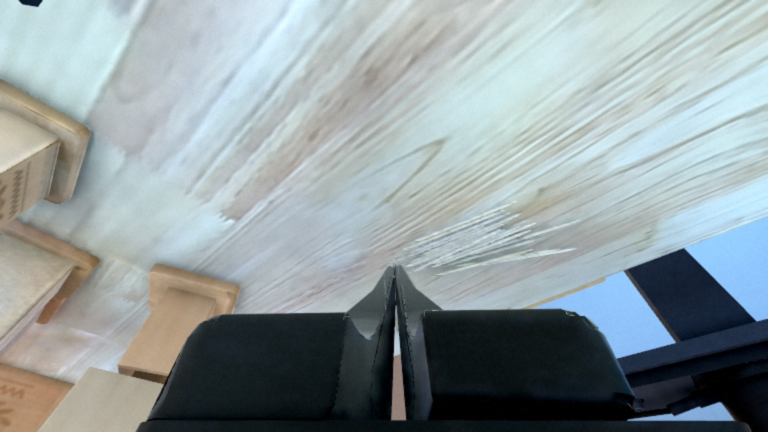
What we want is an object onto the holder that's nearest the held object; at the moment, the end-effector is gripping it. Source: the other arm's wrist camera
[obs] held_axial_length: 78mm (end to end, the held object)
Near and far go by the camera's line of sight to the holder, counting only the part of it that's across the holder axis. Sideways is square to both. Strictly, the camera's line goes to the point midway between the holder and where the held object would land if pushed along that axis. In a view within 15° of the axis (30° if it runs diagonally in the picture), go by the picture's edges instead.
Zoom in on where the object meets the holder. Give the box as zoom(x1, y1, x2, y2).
zoom(60, 262, 230, 432)
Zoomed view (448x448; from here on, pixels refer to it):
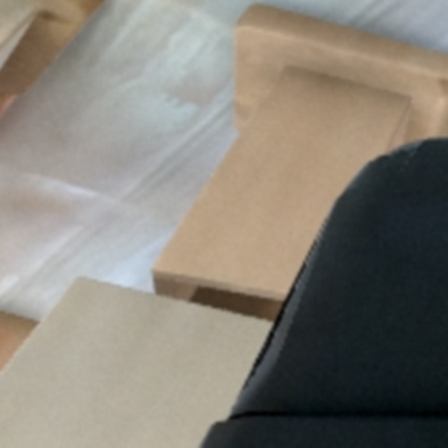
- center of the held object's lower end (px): [193, 338]
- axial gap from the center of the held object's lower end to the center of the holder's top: 4.5 mm
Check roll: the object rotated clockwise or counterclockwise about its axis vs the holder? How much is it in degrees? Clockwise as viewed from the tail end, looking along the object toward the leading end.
clockwise, 1 degree
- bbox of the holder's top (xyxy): [147, 268, 315, 347]
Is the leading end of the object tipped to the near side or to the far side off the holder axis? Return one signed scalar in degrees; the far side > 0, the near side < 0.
0
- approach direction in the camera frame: [0.01, -0.65, 0.76]
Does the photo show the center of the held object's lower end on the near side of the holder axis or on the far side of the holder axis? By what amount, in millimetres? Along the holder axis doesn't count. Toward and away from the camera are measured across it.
far side, 7.6 mm
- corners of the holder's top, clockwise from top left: [147, 268], [315, 298], [307, 347], [156, 322]
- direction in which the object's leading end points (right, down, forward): [0.06, -0.62, 0.78]
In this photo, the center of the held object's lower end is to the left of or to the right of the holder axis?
left
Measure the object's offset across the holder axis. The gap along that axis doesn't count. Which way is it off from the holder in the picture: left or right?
Left
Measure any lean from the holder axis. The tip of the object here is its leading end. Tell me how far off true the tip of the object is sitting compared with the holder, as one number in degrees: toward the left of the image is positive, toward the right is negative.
-3°
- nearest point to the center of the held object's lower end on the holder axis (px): [221, 332]
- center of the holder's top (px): [233, 310]
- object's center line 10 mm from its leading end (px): [160, 389]
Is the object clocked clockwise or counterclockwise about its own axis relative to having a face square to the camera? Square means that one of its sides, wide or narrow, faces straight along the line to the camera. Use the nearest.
counterclockwise
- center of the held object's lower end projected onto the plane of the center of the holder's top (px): [205, 317]
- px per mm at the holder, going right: 5.1
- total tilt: 3 degrees
